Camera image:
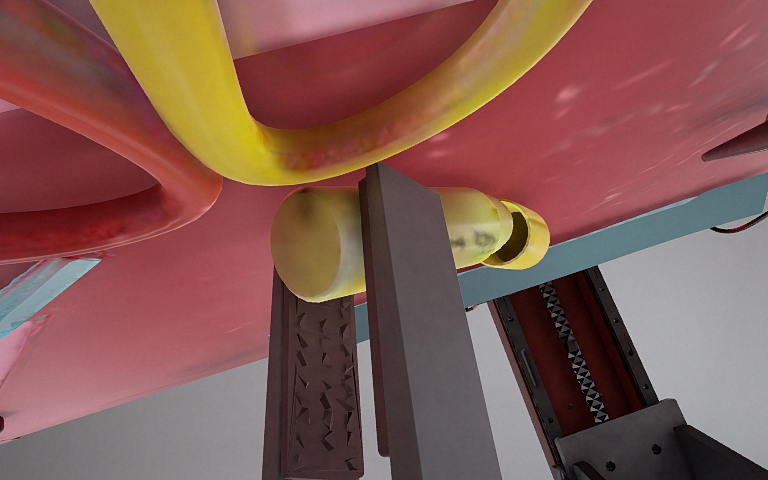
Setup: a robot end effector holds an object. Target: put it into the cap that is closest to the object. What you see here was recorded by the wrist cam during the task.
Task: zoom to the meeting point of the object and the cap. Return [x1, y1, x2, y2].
[440, 200, 560, 320]
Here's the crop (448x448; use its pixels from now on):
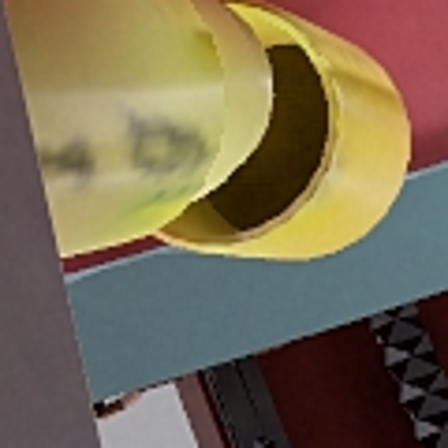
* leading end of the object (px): (182, 89)
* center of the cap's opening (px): (215, 123)
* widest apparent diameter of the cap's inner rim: 228 px
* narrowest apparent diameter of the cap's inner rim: 216 px
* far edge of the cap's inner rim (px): (112, 92)
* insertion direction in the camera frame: [0.52, 0.08, 0.85]
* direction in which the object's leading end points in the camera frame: [0.63, -0.08, 0.78]
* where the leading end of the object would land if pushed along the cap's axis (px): (213, 98)
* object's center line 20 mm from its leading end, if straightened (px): (97, 62)

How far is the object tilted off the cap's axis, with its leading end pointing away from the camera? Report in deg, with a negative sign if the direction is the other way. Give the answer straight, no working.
-5

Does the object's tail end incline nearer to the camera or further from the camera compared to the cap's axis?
further

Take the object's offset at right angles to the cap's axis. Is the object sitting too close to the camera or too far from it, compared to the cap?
Too far

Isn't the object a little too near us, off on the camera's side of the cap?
No

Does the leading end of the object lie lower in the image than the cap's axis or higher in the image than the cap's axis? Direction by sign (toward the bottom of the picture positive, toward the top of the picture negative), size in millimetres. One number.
-2.1

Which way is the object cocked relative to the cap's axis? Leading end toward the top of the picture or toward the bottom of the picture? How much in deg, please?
up, 11°
